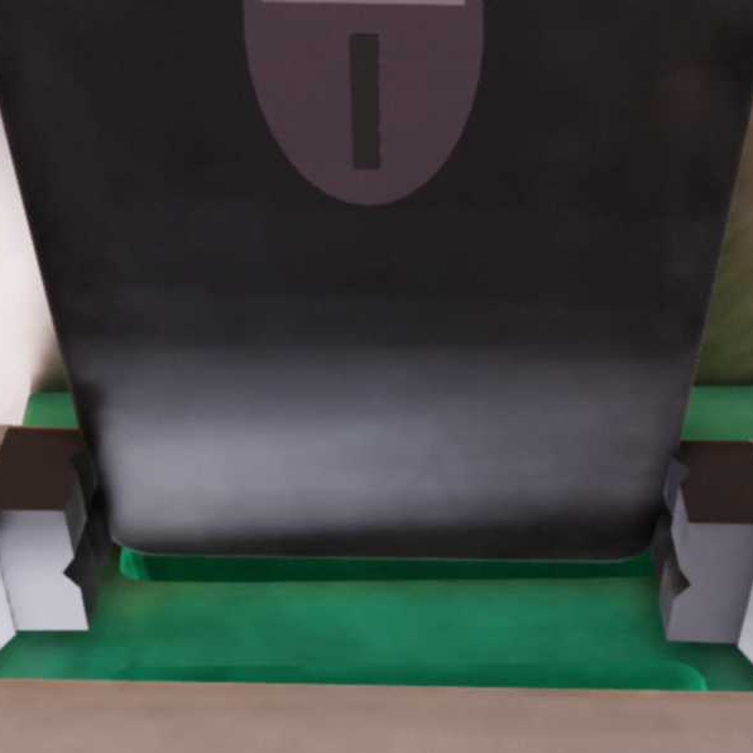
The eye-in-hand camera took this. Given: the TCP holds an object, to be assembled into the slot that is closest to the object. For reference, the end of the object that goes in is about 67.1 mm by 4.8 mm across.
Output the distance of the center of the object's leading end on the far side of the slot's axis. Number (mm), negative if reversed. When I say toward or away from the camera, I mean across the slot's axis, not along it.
-4.1

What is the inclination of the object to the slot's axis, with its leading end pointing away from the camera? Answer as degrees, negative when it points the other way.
-4.1

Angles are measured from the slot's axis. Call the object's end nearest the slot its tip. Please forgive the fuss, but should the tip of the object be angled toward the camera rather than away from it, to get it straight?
No

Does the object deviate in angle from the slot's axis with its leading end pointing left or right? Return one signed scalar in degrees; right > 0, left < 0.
-0.9

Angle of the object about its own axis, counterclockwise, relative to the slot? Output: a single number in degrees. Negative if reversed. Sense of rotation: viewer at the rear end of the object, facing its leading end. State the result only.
-1.1

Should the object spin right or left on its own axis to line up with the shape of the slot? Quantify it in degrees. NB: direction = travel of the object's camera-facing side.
right, 1.1 degrees

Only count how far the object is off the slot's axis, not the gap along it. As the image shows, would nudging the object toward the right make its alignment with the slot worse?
No

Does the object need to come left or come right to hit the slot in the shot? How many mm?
Right, 2.4 mm
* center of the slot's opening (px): (402, 548)
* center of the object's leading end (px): (383, 551)
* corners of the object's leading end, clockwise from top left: (133, 536), (635, 543), (638, 568), (128, 561)
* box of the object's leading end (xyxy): [128, 536, 638, 568]
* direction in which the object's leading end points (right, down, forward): [-0.01, 0.68, 0.73]
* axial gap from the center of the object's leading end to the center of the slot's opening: 5.1 mm
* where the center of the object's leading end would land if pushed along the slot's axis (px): (385, 575)
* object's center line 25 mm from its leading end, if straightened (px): (377, 416)
